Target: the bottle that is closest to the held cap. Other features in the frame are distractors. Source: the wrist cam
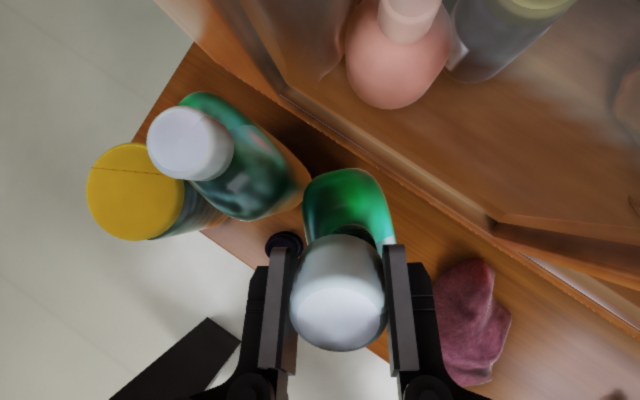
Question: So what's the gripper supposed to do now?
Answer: Tilt the held cap's tail end 26 degrees toward the top of the picture, pivoting on its leading end. Shift the held cap 3.7 mm to the right and 2.4 mm toward the top of the picture. Then push it straight on.

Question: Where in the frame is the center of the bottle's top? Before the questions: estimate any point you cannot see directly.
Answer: (350, 256)

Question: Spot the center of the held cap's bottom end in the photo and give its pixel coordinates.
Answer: (340, 270)

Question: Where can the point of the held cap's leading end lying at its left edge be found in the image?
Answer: (297, 269)

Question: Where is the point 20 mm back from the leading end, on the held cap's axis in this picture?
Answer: (338, 311)

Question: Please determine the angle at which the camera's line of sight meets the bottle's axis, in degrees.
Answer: 9 degrees

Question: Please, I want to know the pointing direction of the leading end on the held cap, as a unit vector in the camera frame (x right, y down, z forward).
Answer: [0.08, -0.45, 0.89]

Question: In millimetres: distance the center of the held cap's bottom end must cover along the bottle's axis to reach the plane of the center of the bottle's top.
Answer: Can't tell exactly when looking along the axis: probably 7 to 23 mm. A side view would settle it.

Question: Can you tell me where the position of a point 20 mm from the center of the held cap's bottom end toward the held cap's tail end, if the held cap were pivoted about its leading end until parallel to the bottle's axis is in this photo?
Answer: (338, 284)
